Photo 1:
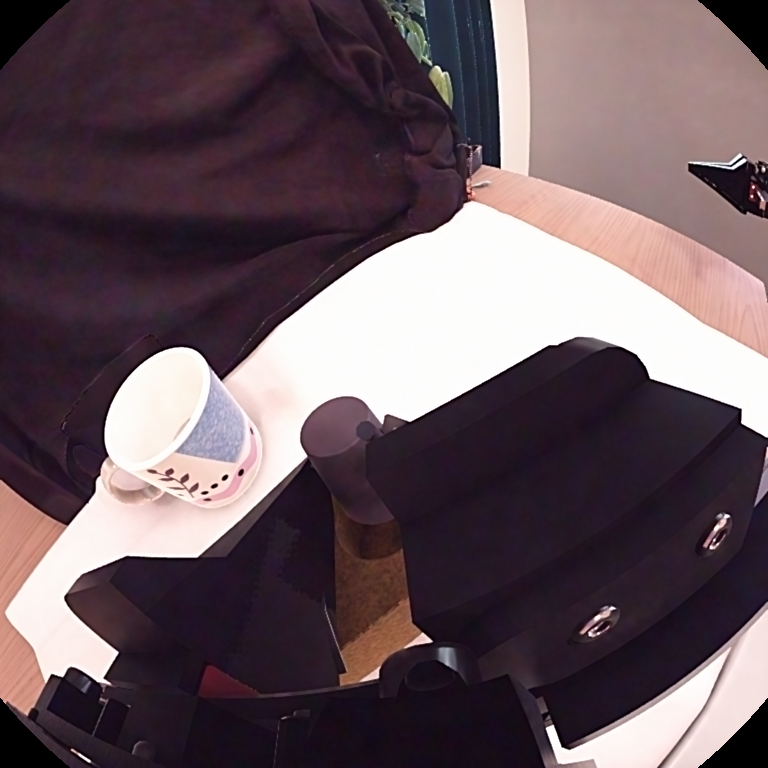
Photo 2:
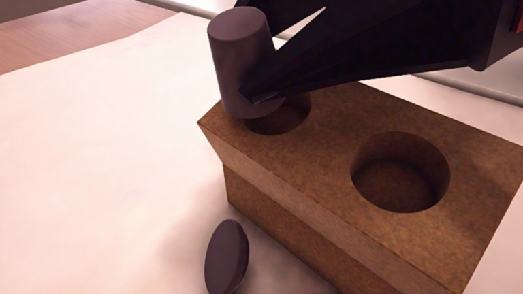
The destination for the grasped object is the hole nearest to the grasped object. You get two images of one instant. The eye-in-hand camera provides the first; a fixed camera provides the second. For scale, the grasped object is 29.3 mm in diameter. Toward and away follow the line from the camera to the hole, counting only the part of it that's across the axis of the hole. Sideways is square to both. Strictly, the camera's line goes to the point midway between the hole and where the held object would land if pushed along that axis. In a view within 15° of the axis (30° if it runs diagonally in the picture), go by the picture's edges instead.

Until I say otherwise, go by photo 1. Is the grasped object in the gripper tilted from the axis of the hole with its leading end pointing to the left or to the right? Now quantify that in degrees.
0 deg
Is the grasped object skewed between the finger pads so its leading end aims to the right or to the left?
left
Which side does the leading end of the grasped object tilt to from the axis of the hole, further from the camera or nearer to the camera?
further
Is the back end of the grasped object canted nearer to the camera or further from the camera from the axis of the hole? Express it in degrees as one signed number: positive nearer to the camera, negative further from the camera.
+4
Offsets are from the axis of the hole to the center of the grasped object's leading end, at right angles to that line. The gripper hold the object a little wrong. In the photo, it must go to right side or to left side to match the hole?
Left side
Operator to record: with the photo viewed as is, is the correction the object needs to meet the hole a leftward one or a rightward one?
Leftward
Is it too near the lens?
No
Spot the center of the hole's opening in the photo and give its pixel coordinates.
x=377, y=515
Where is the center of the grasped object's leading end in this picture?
x=377, y=485
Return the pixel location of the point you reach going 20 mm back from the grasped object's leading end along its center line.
x=354, y=453
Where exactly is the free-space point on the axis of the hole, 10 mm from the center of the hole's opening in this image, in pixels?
x=365, y=502
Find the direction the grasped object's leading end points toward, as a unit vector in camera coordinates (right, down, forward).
[0.34, 0.69, 0.64]
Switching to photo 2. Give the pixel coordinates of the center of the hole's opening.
x=274, y=105
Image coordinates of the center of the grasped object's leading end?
x=254, y=93
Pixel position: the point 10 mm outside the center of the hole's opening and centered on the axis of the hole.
x=270, y=90
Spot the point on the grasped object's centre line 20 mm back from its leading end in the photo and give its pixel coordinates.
x=244, y=56
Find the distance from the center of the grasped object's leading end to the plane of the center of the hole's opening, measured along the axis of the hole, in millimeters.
7.7
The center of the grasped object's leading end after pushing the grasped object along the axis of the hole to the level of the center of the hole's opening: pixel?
x=257, y=105
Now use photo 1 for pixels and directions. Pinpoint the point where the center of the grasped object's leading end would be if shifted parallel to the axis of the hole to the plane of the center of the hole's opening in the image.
x=385, y=496
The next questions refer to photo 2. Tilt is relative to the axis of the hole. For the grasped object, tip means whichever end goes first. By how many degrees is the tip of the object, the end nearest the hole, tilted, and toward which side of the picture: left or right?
4° to the left
